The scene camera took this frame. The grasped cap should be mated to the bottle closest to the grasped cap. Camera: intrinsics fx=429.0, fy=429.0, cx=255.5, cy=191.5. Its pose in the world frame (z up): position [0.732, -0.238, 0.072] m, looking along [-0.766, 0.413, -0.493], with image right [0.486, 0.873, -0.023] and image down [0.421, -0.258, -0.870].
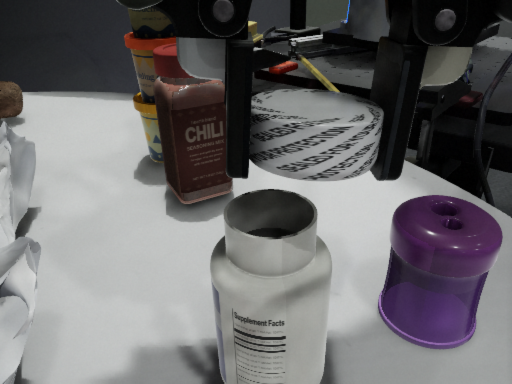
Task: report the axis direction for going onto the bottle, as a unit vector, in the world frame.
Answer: [0.00, 0.00, -1.00]
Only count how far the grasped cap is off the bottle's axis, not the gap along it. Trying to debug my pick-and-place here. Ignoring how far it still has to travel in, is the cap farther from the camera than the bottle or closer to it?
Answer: Closer
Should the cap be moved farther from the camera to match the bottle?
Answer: Yes
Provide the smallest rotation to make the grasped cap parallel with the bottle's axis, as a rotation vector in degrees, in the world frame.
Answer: [5, 1, 0]
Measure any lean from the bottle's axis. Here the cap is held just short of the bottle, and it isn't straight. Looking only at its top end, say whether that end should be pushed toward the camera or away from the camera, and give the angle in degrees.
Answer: Toward the camera, 3°
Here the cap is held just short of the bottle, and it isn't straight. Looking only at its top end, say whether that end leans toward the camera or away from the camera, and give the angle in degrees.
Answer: Away from the camera, 3°
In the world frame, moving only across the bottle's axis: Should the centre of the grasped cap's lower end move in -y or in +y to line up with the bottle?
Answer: -y
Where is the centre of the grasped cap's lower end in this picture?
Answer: [309, 155]
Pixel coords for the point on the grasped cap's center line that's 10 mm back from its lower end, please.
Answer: [312, 124]
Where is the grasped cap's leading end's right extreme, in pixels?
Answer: [373, 159]
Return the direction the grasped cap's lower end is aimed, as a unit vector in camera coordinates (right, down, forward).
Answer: [-0.04, 0.89, 0.44]
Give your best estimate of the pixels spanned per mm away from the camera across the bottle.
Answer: 1.5
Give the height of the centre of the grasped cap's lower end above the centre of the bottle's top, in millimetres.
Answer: 26.1
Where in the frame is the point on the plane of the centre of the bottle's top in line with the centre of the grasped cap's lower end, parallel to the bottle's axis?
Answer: [306, 226]
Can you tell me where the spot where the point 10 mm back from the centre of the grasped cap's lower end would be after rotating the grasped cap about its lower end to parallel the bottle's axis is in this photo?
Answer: [310, 124]
